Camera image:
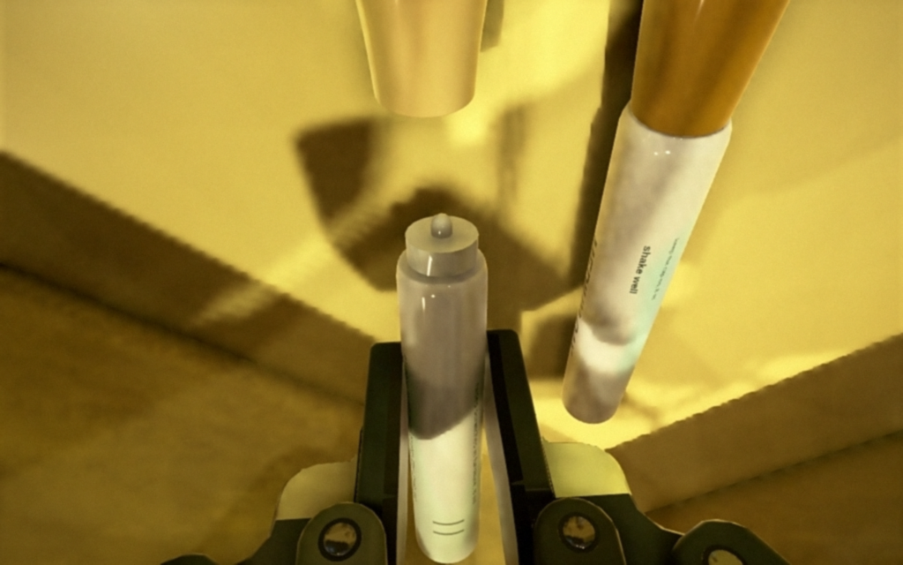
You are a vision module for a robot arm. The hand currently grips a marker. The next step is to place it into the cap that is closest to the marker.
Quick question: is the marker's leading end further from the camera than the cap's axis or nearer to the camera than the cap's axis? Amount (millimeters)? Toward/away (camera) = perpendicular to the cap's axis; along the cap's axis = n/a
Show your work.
Leading end at [441, 214], cap at [425, 91]
Gap along the axis ≈ 18.8 mm
Pushed straight in, it lands at [440, 111]
Its miss has a component of 20.0 px nearer to the camera
Scale that way ≈ 3.68 px/mm
Offset = 20.0 / 3.68 = 5.4 mm
Answer: nearer, 5.4 mm

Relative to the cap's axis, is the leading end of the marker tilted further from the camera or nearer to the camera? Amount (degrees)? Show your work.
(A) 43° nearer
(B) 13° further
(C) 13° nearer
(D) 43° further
Leading end at [441, 214]
50 mm back along its center line: [445, 415]
If it were straight, that would be at [442, 374]
The difference has a component of 43.5 px nearer to the camera
At about 3.89 px/mm, that's 43.5 / 3.89 = 11.2 mm
Its rear end leans asin(11.2 / 50) = 13° that way, so its leading end points further from the camera
Answer: B

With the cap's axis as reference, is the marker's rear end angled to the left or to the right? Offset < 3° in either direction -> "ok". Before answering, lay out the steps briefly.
Leading end at [441, 214]
50 mm back along its center line: [445, 415]
If it were straight, that would be at [442, 374]
The difference has a component of 1.5 px to the right
At about 4.36 px/mm, that's 1.5 / 4.36 = 0.3 mm
Its rear end leans asin(0.3 / 50) = 0° that way
Answer: ok
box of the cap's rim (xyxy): [379, 70, 469, 115]
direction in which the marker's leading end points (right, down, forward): [-0.01, -0.81, -0.58]
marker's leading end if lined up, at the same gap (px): [428, 193]
